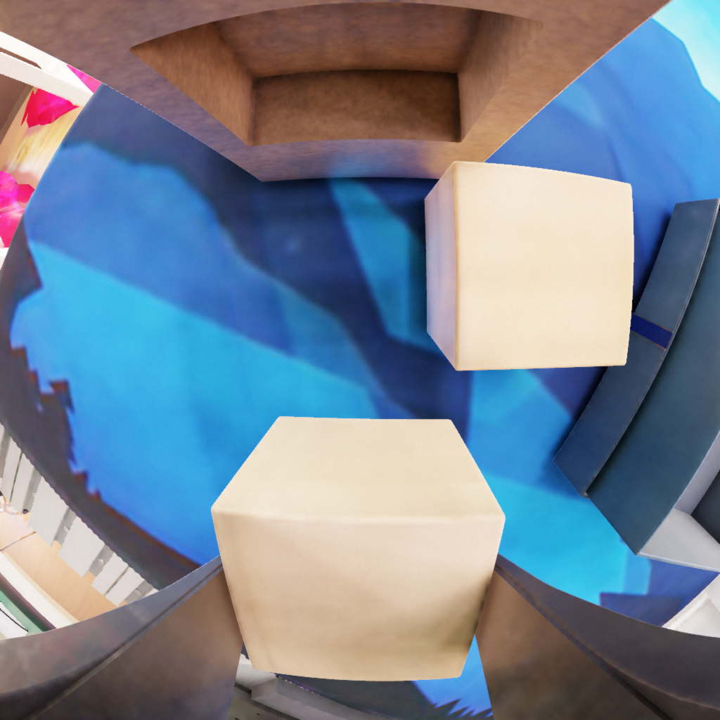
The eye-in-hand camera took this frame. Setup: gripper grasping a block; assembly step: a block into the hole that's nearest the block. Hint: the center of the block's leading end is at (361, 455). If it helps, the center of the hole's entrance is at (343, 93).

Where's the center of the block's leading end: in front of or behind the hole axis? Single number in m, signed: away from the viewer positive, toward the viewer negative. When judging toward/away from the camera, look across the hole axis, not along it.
+0.0088
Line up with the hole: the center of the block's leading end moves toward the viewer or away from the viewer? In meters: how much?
toward, 0.0088 m
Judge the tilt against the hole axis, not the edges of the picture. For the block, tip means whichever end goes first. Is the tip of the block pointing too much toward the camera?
No
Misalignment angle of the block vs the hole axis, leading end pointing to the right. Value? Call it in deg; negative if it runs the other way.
0
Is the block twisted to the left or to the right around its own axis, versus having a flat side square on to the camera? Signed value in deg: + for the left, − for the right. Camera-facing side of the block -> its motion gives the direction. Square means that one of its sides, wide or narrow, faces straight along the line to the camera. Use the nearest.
+2
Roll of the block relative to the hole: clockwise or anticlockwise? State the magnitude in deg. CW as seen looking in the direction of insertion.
0 deg
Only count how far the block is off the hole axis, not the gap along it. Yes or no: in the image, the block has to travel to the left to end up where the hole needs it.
Yes
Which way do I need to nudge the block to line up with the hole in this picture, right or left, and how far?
Left, 4.2 mm
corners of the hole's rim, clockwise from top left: (126, 48), (547, 23), (460, 142), (249, 146)
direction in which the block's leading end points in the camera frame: [0.01, -0.98, -0.18]
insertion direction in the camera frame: [0.00, -0.97, -0.25]
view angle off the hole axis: 64 deg
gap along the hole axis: 0.0858 m
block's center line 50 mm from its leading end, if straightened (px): (360, 582)
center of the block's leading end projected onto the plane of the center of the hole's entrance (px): (362, 109)
